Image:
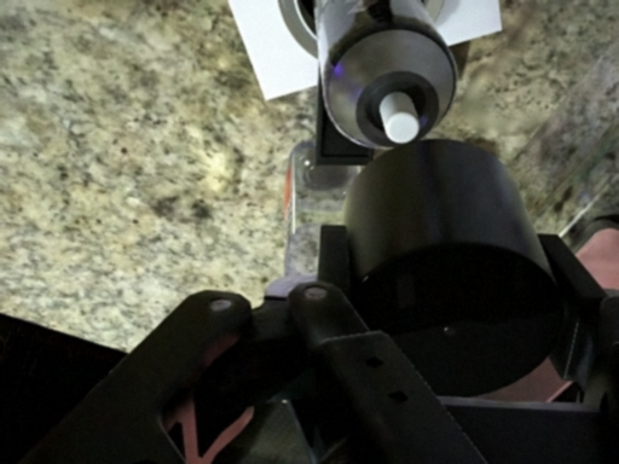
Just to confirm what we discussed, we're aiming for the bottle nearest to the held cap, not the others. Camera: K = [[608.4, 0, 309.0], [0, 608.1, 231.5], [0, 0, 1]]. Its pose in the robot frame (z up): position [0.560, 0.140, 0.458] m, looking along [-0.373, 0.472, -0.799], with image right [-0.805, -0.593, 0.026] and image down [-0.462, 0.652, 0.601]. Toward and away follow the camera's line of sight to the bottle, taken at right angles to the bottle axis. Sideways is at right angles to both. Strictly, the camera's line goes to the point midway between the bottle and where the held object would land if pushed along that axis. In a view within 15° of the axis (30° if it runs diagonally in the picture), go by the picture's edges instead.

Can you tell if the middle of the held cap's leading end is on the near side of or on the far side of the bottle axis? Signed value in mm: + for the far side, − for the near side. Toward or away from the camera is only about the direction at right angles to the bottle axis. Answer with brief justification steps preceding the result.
Leading end at x=429, y=216, bottle at x=403, y=129
Gap along the axis ≈ 40.9 mm
Pushed straight on, it lands at x=408, y=148
Its miss has a component of 20.0 px to the far side
Scale that way ≈ 2.53 px/mm
Offset = 20.0 / 2.53 = 7.9 mm
So: 7.9

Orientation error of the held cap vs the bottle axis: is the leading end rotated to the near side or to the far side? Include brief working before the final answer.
If it were straight, the held cap would be seen about 38° from end-on
It's seen about 36° from end-on
Its tail end leans 38 - 36 = 2° to the near side, so its leading end points to the far side
So: far side

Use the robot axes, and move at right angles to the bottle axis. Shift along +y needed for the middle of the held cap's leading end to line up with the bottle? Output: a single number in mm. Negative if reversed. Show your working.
Move right ≈ 0.3 mm, along [-0.54, -0.84, 0.00]
Move to the far side ≈ -7.9 mm, along [-0.84, 0.54, 0.00]
y: 0.3 × -0.84 + -7.9 × 0.54 = -4.5 mm
So: -4.5

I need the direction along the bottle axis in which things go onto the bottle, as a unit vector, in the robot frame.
[0.00, 0.00, -1.00]

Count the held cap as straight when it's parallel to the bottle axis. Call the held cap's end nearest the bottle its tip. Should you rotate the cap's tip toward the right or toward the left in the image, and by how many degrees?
Toward the left, 4°

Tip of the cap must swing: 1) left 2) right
1
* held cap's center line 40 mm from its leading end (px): x=446, y=311
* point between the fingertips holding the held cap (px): x=432, y=255
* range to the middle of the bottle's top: 21.2 cm
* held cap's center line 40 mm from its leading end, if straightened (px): x=460, y=312
